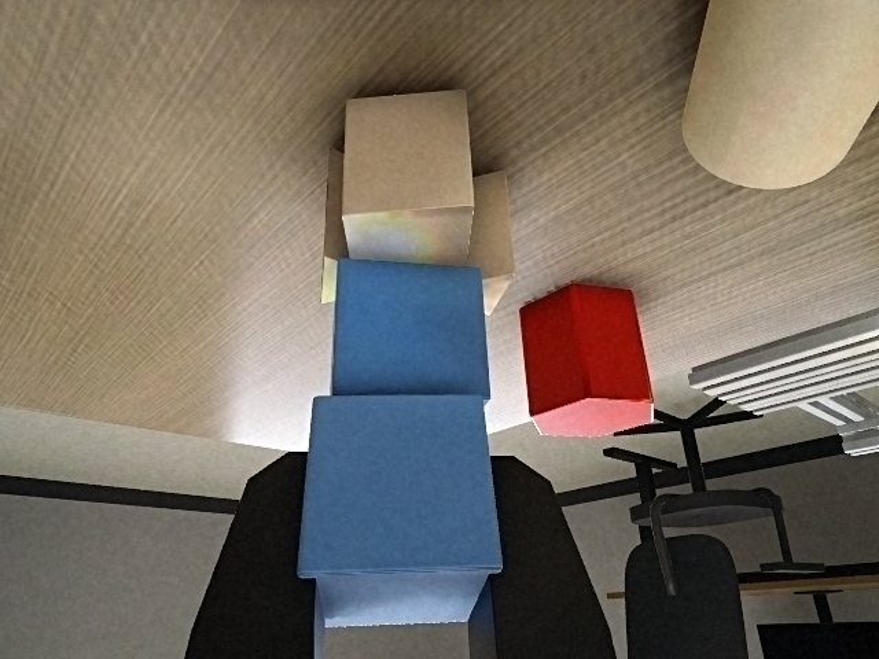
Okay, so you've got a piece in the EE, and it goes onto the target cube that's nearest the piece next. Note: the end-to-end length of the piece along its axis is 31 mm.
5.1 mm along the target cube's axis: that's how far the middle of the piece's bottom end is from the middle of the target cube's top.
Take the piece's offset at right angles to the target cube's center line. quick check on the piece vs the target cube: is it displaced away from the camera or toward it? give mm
toward the camera, 6.9 mm

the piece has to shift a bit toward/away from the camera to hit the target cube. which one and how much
away, 6.9 mm

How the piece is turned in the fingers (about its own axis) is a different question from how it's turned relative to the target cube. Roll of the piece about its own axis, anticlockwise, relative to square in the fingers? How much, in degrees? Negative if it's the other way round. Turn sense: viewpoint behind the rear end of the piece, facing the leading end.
+1.2

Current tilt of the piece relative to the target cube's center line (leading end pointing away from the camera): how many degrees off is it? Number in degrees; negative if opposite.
+13.7

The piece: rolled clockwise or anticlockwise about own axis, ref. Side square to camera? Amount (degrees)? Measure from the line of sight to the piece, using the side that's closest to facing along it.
1.3 degrees clockwise

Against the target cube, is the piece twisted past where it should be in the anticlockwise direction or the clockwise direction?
anticlockwise

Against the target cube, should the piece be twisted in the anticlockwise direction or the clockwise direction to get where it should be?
clockwise
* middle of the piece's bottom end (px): (397, 435)
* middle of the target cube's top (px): (403, 420)
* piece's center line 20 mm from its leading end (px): (398, 535)
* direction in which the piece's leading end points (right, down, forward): [-0.05, -0.77, 0.64]
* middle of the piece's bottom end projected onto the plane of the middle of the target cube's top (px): (397, 410)
